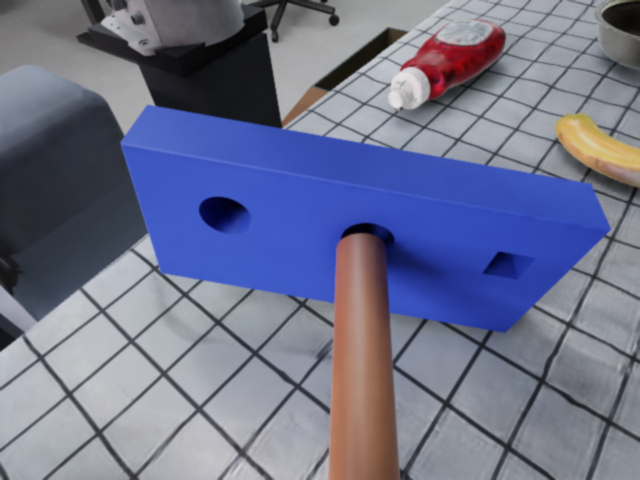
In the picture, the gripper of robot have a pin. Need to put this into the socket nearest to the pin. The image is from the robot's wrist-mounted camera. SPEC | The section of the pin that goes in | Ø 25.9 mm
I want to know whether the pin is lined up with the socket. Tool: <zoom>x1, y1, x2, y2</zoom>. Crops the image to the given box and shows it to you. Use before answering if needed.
<zoom>240, 150, 510, 420</zoom>
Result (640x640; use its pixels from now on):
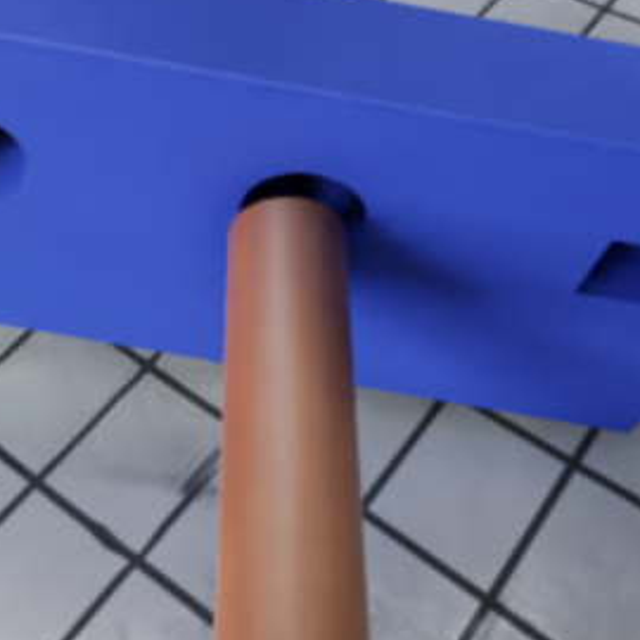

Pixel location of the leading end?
[286, 231]

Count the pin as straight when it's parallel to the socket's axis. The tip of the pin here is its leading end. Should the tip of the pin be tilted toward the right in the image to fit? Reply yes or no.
yes

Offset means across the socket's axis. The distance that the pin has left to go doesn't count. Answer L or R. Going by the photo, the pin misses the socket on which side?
L

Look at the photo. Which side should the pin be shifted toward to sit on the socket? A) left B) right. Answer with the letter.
B

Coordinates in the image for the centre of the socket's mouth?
[302, 216]

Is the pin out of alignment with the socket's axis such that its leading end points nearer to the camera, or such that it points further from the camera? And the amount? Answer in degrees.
0°

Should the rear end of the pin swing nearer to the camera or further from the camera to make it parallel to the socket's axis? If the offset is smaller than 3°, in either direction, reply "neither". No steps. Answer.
neither

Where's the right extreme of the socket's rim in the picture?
[366, 220]

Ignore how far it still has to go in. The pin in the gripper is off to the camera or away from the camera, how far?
Away from the camera, 3 mm.

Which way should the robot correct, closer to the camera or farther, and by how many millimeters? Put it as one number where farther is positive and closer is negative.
-3 mm

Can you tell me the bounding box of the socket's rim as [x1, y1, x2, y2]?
[239, 173, 366, 255]

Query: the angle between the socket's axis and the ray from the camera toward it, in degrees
50

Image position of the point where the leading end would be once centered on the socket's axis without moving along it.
[302, 224]

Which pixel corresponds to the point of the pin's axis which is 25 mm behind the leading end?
[287, 324]

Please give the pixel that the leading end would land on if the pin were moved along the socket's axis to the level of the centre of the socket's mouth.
[287, 223]

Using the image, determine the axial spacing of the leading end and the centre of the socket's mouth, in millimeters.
2
